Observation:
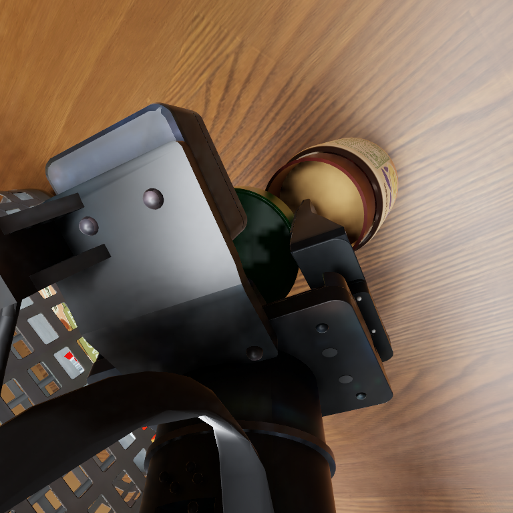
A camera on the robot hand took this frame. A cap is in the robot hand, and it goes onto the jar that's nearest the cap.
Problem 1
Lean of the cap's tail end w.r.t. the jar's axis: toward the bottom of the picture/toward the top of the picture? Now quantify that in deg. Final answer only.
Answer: 11° up
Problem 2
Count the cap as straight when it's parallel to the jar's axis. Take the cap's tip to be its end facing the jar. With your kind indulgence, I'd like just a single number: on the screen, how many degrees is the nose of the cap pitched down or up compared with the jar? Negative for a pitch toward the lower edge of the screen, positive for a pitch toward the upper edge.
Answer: -11°
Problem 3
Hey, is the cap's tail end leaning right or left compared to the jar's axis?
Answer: Right
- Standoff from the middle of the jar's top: 24.7 mm
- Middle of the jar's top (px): [311, 213]
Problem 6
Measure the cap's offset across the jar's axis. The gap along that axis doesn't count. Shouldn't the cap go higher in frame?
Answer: Yes
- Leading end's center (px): [242, 248]
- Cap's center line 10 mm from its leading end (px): [237, 252]
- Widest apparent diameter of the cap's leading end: 123 px
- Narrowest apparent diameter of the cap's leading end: 117 px
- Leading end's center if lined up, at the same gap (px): [293, 227]
